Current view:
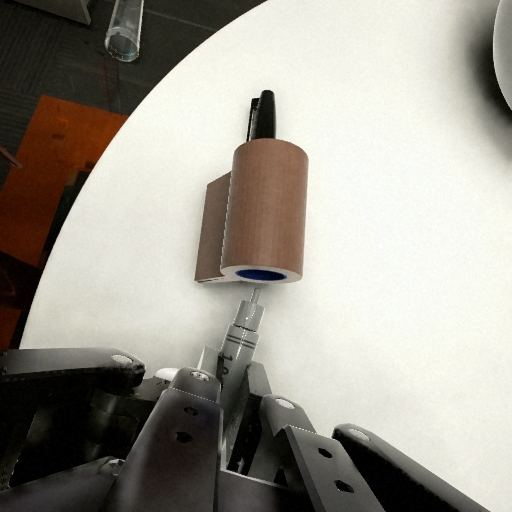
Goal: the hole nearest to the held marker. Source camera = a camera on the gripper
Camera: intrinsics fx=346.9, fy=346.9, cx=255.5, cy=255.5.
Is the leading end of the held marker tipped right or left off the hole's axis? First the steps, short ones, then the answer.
Leading end at [258, 288]
30 mm back along its center line: [232, 365]
If it were straight, that would be at [251, 369]
The difference has a component of 19.1 px left
At about 2.76 px/mm, that's 19.1 / 2.76 = 6.9 mm
Its rear end leans asin(6.9 / 30) = 13° that way, so its leading end points right
Answer: Right
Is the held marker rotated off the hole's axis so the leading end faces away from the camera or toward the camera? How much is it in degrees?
0°
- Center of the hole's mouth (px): [261, 275]
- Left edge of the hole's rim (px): [237, 273]
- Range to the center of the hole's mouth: 13.3 cm
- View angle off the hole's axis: 78°
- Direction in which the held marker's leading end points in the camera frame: [0.31, -0.92, 0.25]
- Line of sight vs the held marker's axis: 80°
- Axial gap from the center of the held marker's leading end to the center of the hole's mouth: 4.5 mm
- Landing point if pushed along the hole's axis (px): [259, 276]
